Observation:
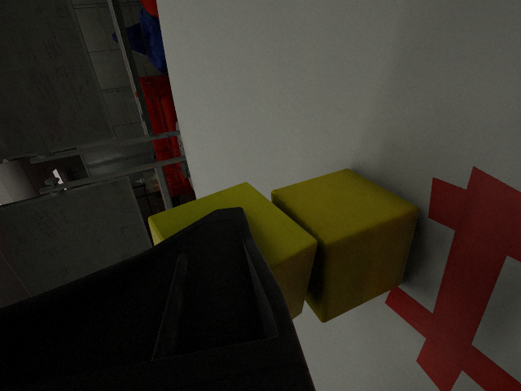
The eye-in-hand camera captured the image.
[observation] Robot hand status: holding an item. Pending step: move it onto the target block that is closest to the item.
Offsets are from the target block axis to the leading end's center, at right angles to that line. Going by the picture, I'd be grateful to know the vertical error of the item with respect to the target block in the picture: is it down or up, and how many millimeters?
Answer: Up, 7.0 mm
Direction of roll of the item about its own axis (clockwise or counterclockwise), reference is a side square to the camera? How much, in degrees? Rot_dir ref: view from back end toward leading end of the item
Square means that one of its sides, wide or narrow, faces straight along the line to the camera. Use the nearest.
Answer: 35° counterclockwise
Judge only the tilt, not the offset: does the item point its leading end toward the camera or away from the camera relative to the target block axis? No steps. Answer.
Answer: away
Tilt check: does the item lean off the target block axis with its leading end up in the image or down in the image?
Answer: up
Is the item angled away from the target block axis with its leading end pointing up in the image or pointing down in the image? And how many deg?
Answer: 7° up
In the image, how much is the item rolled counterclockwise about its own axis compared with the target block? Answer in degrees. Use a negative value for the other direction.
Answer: -8
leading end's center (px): [274, 246]
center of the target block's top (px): [294, 254]
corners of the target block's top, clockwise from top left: [269, 189], [326, 244], [322, 325], [274, 260]
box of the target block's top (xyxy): [269, 189, 326, 325]
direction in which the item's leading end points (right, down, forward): [0.80, -0.32, 0.50]
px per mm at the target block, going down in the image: 2.1
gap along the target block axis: 8.3 mm
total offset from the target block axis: 7.0 mm
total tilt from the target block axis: 12°
